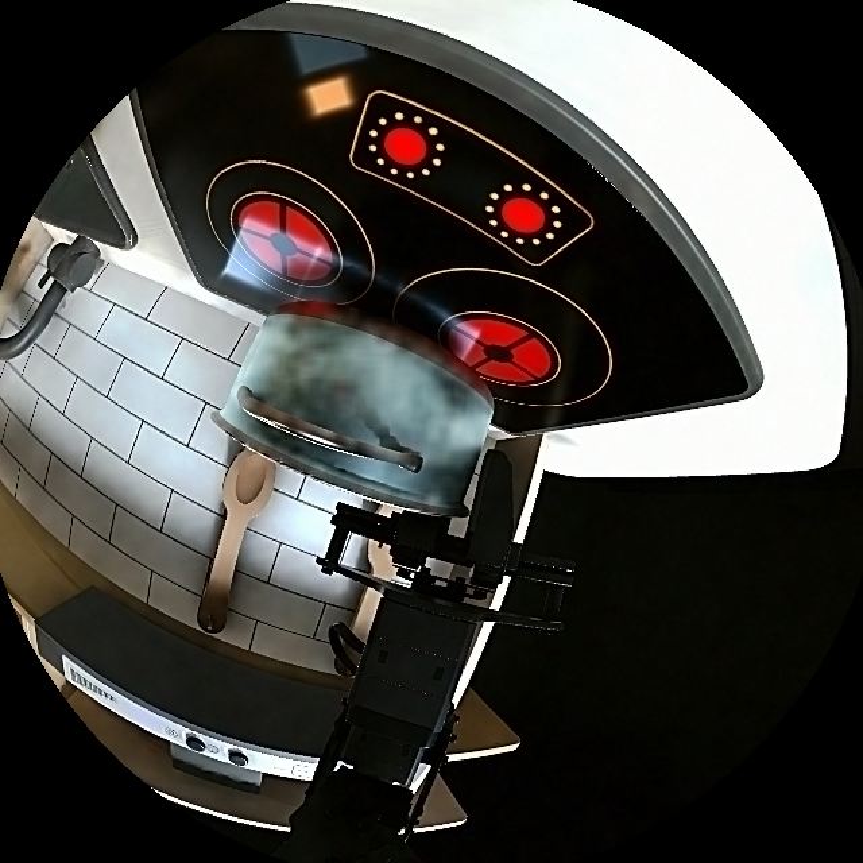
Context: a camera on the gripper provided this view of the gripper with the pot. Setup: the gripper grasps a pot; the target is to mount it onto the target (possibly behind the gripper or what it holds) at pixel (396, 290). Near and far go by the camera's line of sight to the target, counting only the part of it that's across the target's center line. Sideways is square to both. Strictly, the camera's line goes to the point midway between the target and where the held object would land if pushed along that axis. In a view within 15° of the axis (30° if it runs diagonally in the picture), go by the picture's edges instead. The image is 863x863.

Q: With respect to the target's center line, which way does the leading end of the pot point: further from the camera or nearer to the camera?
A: nearer

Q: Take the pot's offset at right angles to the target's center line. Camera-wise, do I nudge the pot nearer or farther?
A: nearer

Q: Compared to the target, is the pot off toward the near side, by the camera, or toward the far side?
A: Toward the far side, 21.5 mm.

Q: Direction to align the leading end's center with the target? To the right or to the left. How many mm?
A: 8.0 mm left

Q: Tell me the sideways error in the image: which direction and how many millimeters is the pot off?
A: Right, 8.0 mm
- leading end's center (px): (383, 355)
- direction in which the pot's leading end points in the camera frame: [0.36, -0.93, 0.08]
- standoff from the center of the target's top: 21.0 mm
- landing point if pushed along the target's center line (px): (400, 320)
